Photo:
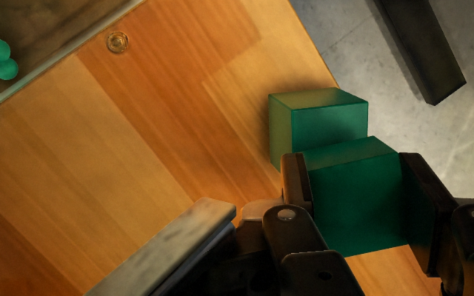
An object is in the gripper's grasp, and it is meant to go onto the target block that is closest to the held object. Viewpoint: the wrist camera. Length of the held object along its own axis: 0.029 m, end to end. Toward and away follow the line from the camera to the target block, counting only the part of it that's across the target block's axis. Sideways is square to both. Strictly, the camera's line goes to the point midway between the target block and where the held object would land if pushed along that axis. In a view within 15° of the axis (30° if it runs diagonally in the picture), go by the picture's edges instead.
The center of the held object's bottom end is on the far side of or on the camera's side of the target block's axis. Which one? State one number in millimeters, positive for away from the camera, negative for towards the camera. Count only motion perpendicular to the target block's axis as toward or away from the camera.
8.4

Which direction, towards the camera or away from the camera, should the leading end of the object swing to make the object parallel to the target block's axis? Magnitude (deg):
15° towards

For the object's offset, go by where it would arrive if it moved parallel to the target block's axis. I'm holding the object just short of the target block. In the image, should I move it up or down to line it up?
up

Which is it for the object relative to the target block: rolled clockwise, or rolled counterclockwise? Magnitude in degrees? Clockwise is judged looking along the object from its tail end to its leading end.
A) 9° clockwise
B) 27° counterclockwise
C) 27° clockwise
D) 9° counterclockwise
D

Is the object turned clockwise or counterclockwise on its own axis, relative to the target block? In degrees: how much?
9° counterclockwise

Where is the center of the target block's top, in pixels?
(330, 145)

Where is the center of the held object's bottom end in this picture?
(340, 183)

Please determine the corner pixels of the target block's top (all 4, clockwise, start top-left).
(291, 109), (369, 100), (367, 178), (292, 189)

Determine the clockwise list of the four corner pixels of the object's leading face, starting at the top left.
(292, 153), (374, 134), (388, 213), (308, 230)

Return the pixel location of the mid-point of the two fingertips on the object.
(347, 175)

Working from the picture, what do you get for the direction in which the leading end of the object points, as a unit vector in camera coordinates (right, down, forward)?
[0.02, -0.19, 0.98]

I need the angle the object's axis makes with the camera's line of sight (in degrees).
18

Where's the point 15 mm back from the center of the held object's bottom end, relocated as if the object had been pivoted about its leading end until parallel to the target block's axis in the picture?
(360, 200)

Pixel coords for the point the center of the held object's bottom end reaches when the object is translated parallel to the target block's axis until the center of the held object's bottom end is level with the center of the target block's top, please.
(332, 176)
